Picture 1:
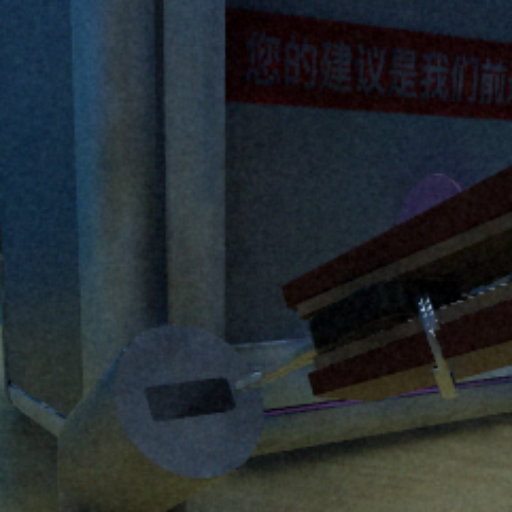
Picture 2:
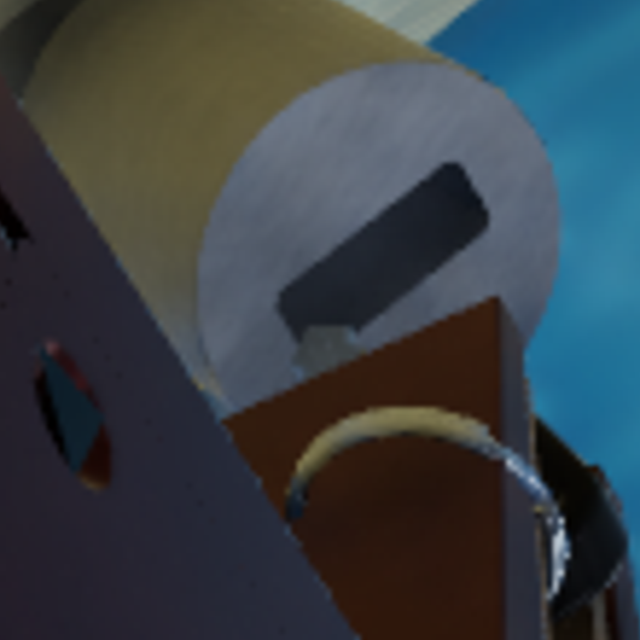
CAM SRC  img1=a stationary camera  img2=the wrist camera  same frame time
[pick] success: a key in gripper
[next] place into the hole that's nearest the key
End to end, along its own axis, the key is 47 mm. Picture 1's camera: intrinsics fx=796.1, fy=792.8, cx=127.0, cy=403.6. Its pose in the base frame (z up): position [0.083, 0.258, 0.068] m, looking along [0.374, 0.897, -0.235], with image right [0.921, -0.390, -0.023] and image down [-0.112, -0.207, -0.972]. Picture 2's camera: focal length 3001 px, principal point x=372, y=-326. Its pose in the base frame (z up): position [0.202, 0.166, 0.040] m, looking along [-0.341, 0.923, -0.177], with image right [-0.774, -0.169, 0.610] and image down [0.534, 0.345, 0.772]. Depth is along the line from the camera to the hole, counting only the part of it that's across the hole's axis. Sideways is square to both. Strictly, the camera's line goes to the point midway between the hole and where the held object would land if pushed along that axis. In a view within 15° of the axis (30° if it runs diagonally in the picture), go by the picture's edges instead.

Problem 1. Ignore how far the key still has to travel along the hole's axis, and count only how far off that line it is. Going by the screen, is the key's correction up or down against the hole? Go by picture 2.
The correction is up on the screen.
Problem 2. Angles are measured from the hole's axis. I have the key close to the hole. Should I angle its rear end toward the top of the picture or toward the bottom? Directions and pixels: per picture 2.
Top
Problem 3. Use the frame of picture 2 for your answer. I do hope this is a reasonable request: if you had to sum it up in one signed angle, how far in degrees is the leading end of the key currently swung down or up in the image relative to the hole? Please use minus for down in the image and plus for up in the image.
+10°
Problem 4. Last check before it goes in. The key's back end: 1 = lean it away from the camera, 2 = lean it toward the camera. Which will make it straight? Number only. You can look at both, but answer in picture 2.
1
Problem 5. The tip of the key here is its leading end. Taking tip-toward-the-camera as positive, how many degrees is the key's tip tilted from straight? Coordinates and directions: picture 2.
-8 degrees
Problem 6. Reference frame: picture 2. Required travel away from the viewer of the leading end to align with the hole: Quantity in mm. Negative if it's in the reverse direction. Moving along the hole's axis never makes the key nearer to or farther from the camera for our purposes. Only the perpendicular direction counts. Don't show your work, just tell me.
3.1
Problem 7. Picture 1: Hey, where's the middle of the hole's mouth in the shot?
x=191, y=398
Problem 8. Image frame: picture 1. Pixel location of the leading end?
x=235, y=390
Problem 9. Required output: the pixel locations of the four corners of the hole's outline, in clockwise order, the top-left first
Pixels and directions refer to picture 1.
x=143, y=387, x=226, y=376, x=237, y=410, x=153, y=422
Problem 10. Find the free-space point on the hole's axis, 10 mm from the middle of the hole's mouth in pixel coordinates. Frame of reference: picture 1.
x=215, y=378
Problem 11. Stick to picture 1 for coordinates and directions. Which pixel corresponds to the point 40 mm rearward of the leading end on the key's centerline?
x=412, y=303
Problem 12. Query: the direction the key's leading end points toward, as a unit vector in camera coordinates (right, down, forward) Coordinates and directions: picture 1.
[-0.53, 0.30, 0.79]
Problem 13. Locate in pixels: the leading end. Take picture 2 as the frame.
x=313, y=334
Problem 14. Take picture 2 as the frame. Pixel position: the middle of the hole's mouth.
x=384, y=260
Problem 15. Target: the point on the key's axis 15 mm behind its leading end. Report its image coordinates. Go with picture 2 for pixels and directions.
x=364, y=423
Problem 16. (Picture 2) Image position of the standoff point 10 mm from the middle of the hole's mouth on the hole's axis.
x=448, y=303
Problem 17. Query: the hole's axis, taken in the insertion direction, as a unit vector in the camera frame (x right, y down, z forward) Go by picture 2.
[-0.45, -0.13, 0.88]
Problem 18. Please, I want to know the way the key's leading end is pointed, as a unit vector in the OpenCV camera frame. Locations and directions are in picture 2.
[-0.25, -0.19, 0.95]
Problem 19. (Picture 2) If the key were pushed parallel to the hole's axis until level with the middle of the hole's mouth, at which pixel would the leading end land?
x=298, y=322
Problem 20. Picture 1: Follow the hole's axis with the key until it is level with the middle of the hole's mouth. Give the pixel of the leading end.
x=228, y=395
